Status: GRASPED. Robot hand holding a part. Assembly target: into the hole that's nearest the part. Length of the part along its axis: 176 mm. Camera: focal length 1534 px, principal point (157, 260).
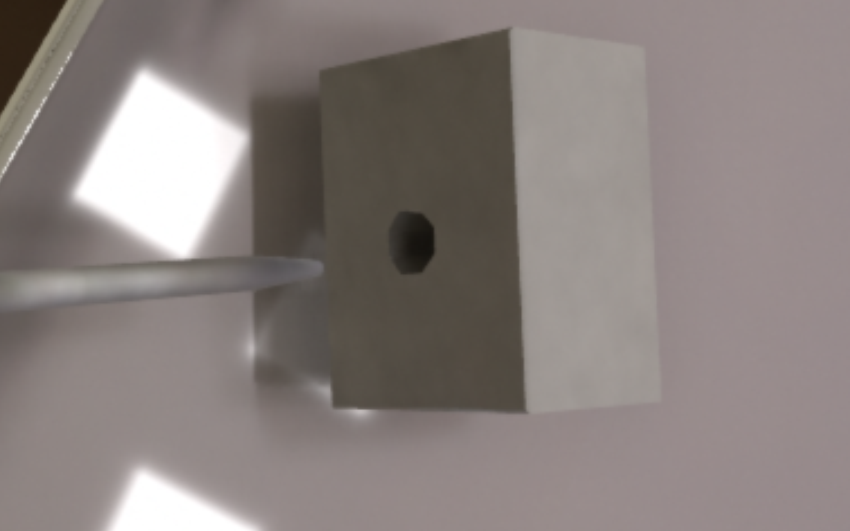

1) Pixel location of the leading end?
(319, 267)
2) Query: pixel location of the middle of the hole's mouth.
(409, 242)
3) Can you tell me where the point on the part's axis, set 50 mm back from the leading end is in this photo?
(89, 285)
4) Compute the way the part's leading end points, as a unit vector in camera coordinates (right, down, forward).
[0.77, -0.05, 0.63]
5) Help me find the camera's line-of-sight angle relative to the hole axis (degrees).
42 degrees
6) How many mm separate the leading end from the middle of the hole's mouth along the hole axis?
25 mm
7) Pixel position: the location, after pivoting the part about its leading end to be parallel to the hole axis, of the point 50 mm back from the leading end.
(85, 267)
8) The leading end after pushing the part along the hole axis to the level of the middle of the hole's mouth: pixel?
(417, 267)
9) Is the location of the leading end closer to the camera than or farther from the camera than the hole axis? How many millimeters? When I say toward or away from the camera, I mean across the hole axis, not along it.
closer, 2 mm
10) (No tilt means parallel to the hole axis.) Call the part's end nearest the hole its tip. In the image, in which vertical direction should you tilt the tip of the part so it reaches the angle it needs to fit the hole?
Down
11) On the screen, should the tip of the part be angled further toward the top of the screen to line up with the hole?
No
